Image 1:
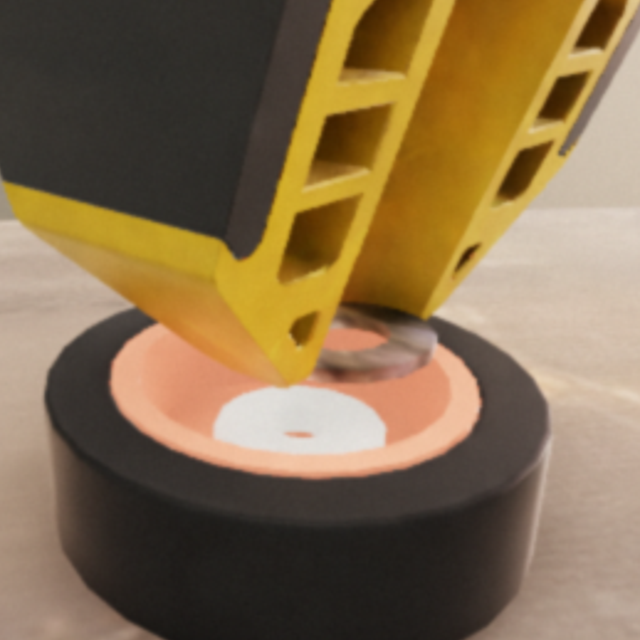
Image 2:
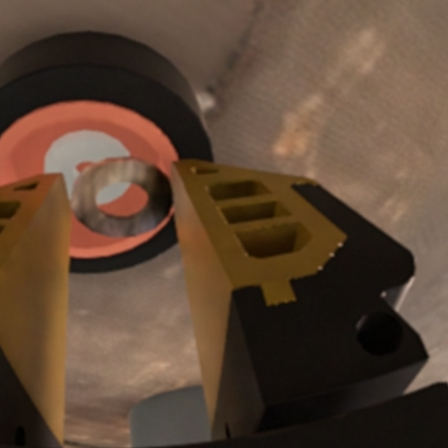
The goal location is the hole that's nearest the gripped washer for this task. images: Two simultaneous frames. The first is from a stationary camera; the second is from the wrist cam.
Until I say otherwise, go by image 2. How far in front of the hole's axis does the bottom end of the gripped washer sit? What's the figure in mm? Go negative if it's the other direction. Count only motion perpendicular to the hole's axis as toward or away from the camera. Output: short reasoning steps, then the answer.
Image 2: leading end at [122, 197], hole at [84, 191]
Image 1: leading end at [344, 345], hole at [293, 370]
Let g be the gap along the axis, d the offset away from image 2's camera, and s the offset to the right in image 2
s ≈ 9.6 mm
In image 2 it looks 1.0 mm out along the axis: 0.67 g + 0.74 d - 0.04 s = 1.0
In image 1 it looks 3.9 mm out along the axis: 0.9 g - 0.31 d + 0.3 s = 3.9
Solving: g = 1.4 mm, d = 0.6 mm
So: -0.6
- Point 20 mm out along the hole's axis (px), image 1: [298, 232]
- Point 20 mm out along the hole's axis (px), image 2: [81, 249]
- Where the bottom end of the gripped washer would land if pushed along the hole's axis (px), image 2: [121, 193]
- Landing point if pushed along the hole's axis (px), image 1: [344, 354]
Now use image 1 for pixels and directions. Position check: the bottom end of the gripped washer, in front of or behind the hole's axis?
Behind
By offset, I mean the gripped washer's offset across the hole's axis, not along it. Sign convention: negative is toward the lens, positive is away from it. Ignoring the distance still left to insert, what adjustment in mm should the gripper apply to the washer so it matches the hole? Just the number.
-6.4
